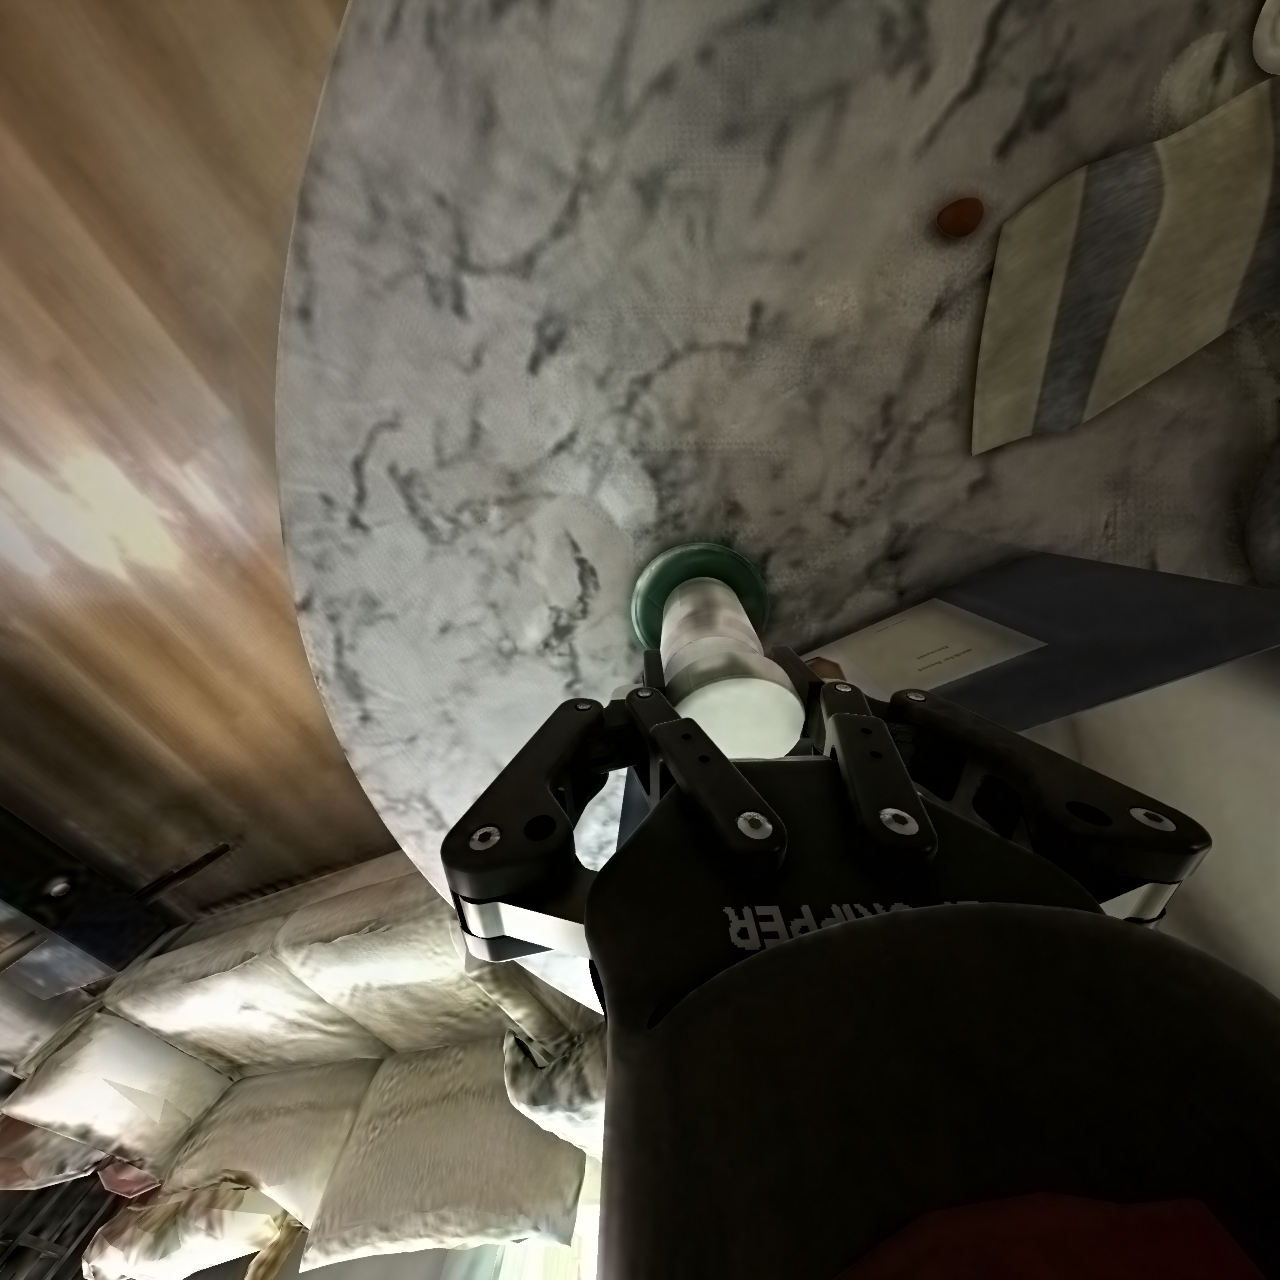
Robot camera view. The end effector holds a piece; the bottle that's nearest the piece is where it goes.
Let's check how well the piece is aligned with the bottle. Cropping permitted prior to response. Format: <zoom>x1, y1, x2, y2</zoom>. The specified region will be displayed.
<zoom>620, 600, 830, 810</zoom>
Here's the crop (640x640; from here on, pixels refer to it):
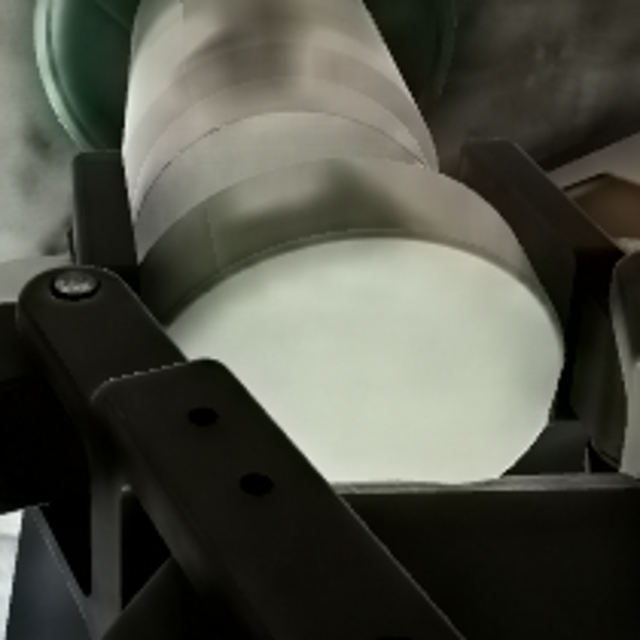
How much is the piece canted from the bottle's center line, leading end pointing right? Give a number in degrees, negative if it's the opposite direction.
-3
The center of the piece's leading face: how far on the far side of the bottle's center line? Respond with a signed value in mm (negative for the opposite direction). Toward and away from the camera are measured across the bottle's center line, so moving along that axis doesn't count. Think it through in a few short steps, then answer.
Leading end at (321, 321), bottle at (290, 256)
Gap along the axis ≈ 17.6 mm
Pushed straight on, it lands at (306, 251)
Its miss has a component of 2.6 px closer to the camera
Scale that way ≈ 6.41 px/mm
Offset = 2.6 / 6.41 = 0.4 mm
Answer: -0.4
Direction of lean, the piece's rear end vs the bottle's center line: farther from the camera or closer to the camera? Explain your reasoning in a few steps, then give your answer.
If it were straight, the piece would be seen about 33° from end-on
It's seen about 45° from end-on
Its rear end leans 45 - 33 = 12° farther from the camera, so its leading end points closer to the camera
Answer: farther
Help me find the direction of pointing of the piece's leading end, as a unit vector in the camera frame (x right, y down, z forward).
[-0.02, -0.55, 0.84]
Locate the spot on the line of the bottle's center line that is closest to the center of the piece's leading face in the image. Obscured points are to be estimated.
(303, 327)
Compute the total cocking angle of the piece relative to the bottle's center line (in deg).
12°
